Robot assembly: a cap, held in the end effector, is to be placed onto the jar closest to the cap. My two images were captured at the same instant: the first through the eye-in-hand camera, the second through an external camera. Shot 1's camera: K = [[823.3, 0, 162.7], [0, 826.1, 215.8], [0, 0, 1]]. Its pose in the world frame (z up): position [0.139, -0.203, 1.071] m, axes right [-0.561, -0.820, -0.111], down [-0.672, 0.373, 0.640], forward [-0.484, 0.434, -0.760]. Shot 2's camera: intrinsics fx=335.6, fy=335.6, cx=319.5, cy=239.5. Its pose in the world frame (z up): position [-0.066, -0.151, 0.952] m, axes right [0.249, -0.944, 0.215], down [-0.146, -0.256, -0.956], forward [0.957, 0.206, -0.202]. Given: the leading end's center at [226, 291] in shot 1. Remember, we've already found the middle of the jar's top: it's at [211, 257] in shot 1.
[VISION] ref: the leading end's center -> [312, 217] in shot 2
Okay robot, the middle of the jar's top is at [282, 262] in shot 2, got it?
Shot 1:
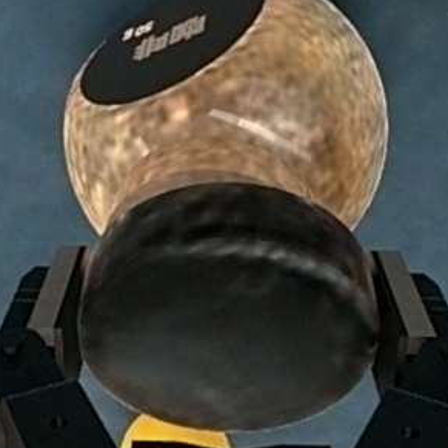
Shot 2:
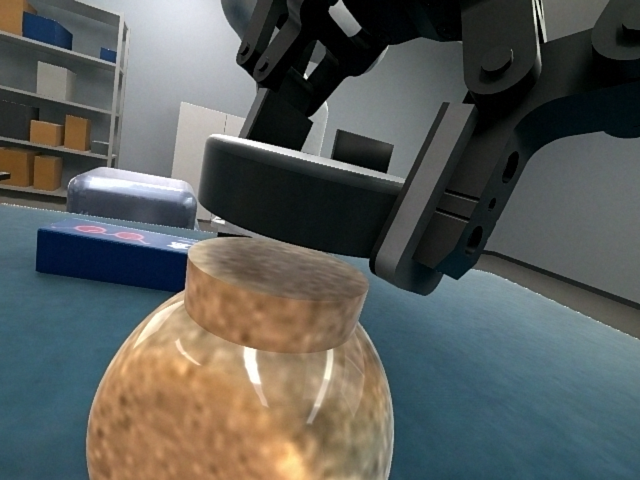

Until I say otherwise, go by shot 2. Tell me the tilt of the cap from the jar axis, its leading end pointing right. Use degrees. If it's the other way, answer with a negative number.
-1

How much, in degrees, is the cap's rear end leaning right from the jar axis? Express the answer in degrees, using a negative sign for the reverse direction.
+1

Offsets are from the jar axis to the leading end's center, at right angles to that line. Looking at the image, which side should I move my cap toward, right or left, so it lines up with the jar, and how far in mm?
Left, 6.1 mm

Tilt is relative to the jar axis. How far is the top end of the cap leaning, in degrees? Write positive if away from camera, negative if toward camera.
-3°

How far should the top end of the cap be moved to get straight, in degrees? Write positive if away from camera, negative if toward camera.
+3°

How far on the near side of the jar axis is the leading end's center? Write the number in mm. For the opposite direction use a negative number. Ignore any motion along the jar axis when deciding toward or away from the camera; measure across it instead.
+0.6

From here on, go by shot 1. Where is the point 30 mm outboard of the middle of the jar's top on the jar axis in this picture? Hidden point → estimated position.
[202, 351]

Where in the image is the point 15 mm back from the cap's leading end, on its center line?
[226, 342]

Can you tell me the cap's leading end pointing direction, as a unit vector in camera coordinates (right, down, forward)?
[0.05, -0.66, 0.75]

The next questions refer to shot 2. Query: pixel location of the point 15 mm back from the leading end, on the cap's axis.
[324, 167]

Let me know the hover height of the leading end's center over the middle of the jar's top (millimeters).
15.6 mm

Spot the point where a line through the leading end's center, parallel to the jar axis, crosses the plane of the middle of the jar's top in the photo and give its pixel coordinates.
[302, 267]

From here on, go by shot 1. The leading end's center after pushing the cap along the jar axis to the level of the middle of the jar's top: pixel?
[229, 246]
